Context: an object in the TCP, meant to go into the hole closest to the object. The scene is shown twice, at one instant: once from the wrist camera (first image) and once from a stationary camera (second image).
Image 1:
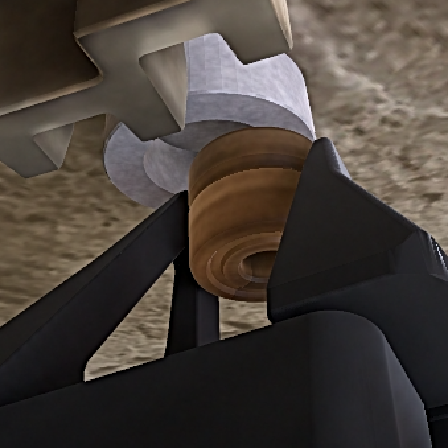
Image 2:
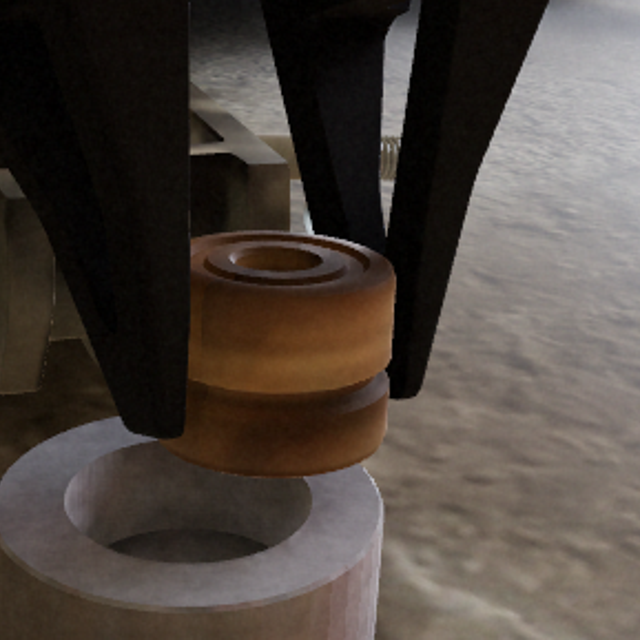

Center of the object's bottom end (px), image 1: (256, 169)
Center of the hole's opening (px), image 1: (211, 161)
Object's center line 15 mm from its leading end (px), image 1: (262, 222)
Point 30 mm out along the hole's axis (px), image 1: (218, 272)
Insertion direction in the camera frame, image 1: [-0.09, -0.72, 0.68]
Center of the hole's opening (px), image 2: (189, 495)
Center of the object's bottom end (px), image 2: (269, 434)
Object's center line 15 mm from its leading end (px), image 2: (273, 335)
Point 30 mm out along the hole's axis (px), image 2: (195, 298)
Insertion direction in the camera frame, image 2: [-0.06, 0.94, 0.33]
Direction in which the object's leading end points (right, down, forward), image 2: [-0.05, 0.97, 0.26]
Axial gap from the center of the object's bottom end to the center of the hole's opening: 7.2 mm
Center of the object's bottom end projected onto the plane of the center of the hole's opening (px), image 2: (267, 478)
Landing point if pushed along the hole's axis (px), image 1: (254, 145)
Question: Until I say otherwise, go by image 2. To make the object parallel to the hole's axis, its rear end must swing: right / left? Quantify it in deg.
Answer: 0°
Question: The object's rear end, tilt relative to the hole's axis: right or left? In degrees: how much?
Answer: 0°
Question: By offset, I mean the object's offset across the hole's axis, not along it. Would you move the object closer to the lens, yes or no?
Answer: Yes
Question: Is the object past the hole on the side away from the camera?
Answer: Yes
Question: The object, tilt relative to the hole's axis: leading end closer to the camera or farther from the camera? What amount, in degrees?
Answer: 5° closer
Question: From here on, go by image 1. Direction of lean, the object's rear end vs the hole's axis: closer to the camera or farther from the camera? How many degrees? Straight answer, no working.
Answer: 5° closer
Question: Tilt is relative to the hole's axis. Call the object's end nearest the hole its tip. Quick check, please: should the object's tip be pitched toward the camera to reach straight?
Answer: Yes
